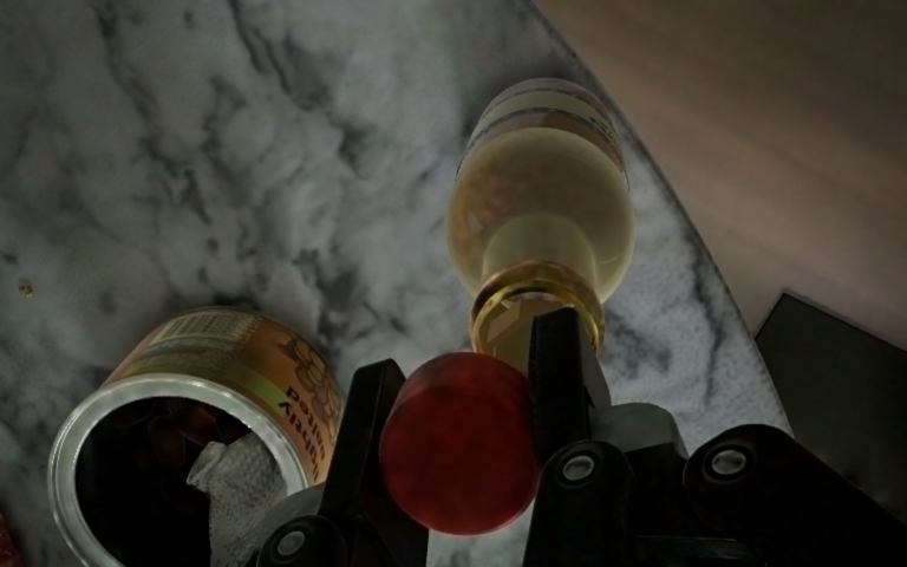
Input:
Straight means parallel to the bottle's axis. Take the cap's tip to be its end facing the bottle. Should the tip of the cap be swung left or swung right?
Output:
It should be swung left.

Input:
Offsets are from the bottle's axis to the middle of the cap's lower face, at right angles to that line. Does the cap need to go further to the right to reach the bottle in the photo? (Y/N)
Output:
Y
